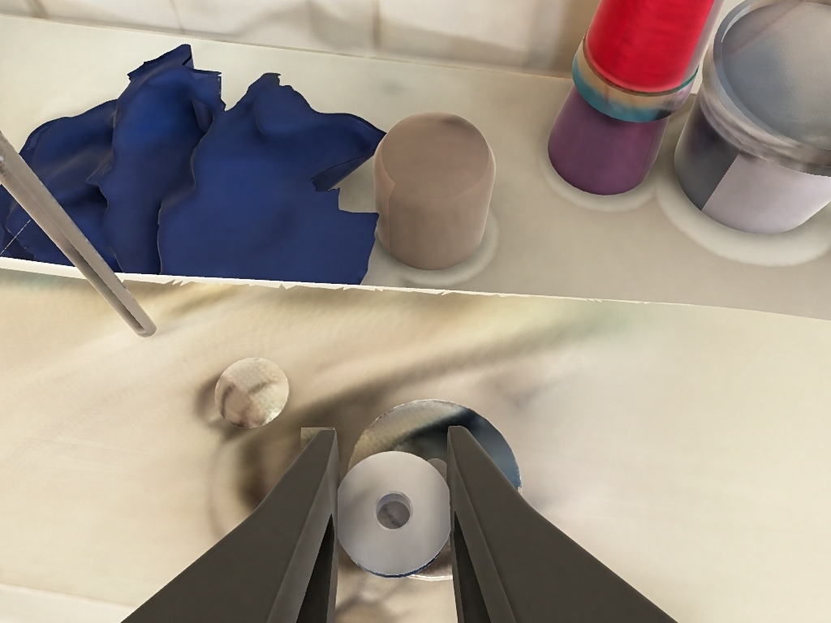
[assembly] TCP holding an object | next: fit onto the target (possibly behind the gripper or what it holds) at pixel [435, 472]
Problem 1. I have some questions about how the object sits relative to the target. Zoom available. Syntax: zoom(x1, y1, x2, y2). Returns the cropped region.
zoom(260, 420, 450, 610)
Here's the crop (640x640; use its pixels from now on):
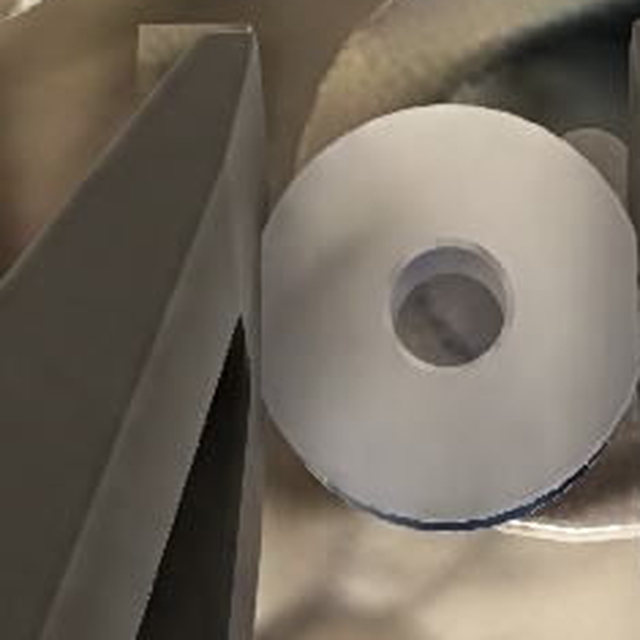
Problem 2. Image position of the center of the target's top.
[588, 176]
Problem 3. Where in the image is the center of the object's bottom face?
[450, 329]
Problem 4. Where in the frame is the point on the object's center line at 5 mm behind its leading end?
[449, 316]
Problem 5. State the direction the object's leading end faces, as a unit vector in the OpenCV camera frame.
[-0.02, 0.41, 0.91]
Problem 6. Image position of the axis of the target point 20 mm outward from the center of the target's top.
[605, 94]
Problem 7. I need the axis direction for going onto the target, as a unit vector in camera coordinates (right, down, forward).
[-0.02, 0.41, 0.91]
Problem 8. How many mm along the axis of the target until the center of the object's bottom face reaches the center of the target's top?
Can't tell exactly from nearly end-on: about 0 to 10 mm. A side view would settle it.
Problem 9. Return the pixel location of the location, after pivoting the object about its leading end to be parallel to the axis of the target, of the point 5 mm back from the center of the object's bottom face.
[449, 315]
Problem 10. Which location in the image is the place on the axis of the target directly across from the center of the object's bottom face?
[591, 164]
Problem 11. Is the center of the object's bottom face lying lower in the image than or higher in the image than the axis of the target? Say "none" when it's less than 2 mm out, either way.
Lower
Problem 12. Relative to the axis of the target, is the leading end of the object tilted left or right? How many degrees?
0°
